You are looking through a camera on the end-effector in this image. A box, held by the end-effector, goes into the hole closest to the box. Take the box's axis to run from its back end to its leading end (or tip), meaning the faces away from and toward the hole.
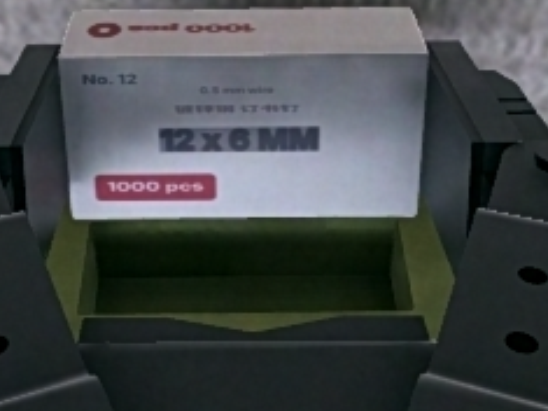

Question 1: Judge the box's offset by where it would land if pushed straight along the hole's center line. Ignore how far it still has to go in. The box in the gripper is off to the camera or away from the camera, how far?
To the camera, 5.3 mm.
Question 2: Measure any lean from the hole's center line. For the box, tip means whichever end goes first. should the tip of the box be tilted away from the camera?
yes
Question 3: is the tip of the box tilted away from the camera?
no
